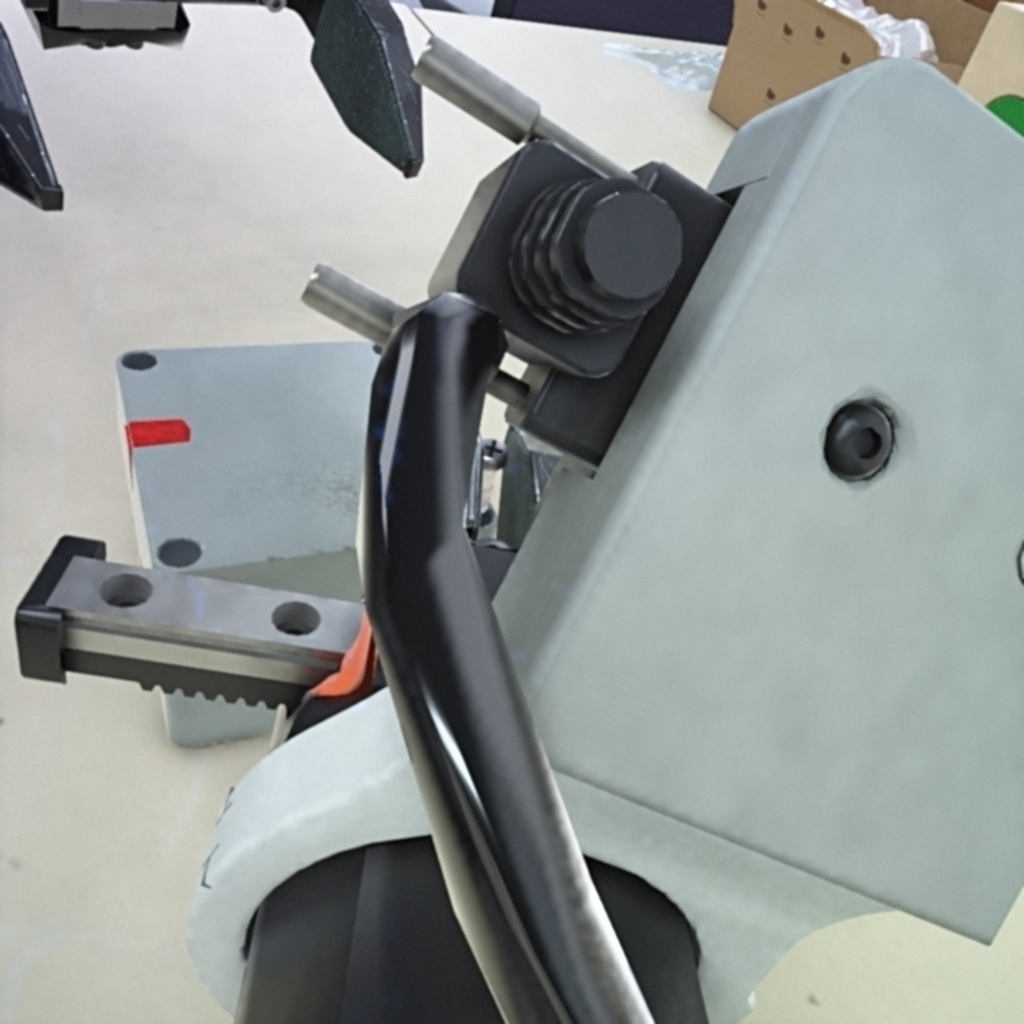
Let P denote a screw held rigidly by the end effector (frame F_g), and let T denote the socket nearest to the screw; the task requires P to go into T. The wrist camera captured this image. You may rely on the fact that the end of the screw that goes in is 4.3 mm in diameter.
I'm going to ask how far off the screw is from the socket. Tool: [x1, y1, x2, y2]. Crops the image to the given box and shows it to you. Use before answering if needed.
[390, 380, 570, 560]
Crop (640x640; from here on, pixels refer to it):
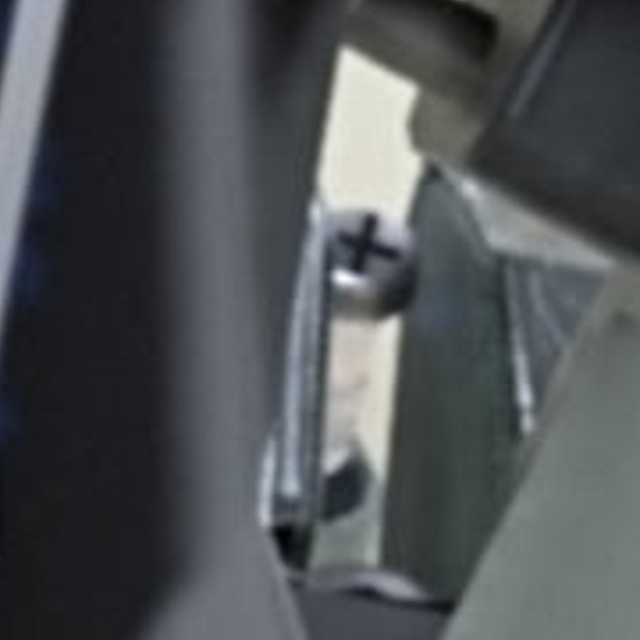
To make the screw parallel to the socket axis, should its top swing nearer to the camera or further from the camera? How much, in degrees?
20 degrees further
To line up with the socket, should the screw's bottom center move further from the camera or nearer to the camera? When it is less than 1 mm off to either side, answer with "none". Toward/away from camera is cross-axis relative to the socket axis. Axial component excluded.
none
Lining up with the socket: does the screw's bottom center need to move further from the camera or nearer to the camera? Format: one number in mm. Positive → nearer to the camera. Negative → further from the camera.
-0.4
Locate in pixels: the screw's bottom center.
(314, 450)
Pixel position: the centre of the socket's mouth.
(304, 476)
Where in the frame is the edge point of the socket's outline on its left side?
(240, 462)
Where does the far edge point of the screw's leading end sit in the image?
(320, 421)
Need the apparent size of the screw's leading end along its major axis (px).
68
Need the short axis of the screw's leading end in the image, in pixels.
59
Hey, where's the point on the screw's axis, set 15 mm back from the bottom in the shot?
(344, 327)
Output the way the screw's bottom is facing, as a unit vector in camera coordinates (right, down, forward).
[-0.15, 0.48, 0.87]
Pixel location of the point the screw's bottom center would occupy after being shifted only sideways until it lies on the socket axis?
(311, 445)
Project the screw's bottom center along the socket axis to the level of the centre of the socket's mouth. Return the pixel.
(306, 481)
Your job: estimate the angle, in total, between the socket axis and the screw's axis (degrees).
20
